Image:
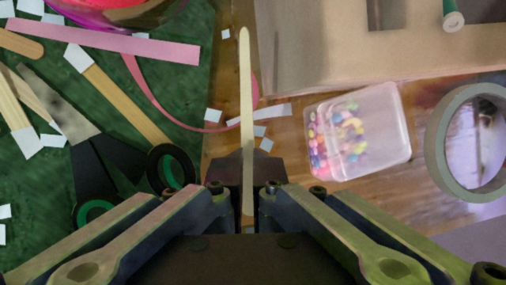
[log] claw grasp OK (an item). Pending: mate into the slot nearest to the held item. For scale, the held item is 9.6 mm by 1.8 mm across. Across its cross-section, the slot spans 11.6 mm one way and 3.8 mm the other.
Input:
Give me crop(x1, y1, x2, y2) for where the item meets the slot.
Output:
crop(190, 150, 290, 250)
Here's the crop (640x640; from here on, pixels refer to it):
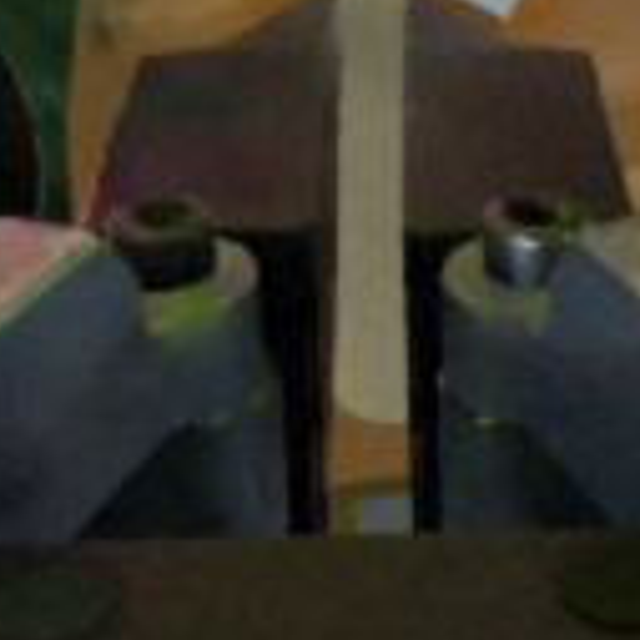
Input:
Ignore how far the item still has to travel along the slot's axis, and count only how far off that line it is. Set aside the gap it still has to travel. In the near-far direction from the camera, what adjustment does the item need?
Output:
Move it nearer the camera.
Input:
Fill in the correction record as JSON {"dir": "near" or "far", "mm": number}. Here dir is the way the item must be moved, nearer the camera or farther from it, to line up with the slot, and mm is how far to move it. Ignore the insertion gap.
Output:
{"dir": "near", "mm": 5.0}
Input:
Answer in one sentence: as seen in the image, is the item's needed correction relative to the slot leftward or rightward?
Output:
Its needed correction is rightward.
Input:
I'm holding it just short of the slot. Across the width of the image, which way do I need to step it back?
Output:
To the right.
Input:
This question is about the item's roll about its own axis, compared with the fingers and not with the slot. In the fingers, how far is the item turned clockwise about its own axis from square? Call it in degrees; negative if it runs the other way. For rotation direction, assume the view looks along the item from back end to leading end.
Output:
10
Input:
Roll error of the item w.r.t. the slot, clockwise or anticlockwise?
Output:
Clockwise
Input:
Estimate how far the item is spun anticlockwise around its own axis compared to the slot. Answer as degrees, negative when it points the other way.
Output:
-19
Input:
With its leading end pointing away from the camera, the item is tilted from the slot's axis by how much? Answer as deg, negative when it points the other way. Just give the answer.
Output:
-3
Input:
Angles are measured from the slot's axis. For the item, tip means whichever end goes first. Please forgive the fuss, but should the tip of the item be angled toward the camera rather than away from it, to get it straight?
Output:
No
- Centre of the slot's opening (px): [422, 510]
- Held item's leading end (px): [383, 417]
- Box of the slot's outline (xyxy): [361, 487, 484, 533]
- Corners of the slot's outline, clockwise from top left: [361, 502], [476, 487], [484, 518], [367, 533]
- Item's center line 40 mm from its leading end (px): [373, 85]
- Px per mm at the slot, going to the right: 10.2
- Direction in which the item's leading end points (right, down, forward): [0.02, 0.85, 0.52]
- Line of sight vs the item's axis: 44°
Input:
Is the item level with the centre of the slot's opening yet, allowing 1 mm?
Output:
No
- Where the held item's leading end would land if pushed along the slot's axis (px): [383, 469]
